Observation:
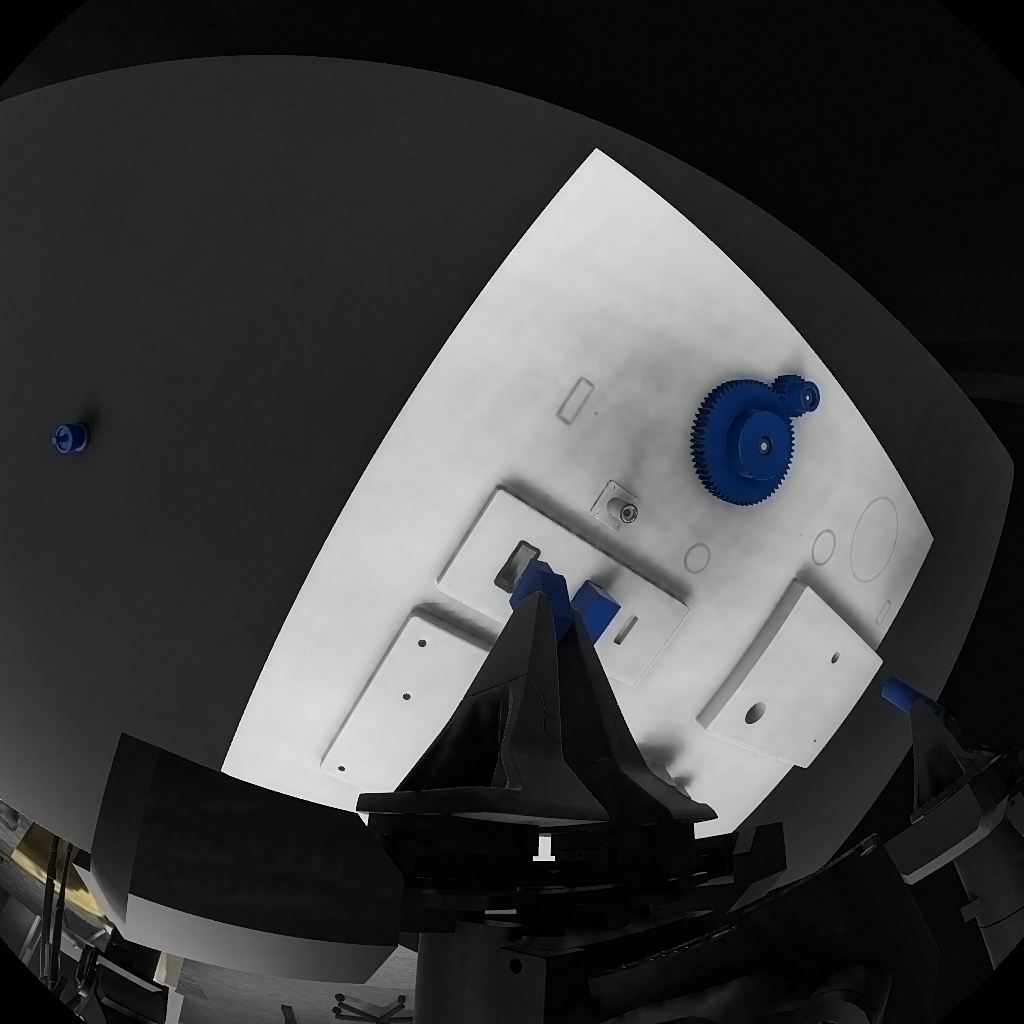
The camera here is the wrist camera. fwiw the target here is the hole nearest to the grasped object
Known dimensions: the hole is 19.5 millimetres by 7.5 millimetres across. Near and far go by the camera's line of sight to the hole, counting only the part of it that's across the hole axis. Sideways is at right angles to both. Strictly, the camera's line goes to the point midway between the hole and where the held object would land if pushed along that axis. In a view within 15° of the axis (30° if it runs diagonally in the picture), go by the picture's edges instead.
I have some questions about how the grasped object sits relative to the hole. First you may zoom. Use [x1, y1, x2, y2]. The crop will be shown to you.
[430, 510, 580, 660]
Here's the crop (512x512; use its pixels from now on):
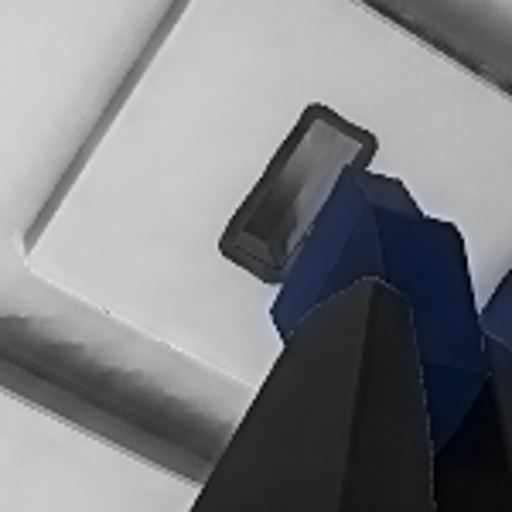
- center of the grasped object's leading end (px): (334, 247)
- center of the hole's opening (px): (298, 196)
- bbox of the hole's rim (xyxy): [230, 116, 365, 272]
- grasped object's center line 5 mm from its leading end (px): (349, 274)
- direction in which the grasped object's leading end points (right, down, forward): [-0.26, -0.41, 0.87]
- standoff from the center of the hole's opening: 35.1 mm
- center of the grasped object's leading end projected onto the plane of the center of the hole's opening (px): (272, 143)
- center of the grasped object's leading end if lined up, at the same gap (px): (363, 308)
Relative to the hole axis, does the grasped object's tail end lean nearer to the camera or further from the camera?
further
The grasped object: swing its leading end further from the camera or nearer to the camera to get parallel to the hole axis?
further
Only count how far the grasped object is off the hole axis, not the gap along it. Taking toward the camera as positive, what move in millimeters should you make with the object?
-7.7 mm
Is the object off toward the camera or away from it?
toward
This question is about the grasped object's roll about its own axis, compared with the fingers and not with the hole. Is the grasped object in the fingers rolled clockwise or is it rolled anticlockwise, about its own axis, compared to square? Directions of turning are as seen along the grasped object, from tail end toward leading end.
anticlockwise
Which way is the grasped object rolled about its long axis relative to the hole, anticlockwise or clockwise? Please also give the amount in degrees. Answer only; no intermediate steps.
11.2° anticlockwise
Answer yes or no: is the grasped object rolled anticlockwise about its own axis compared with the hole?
yes
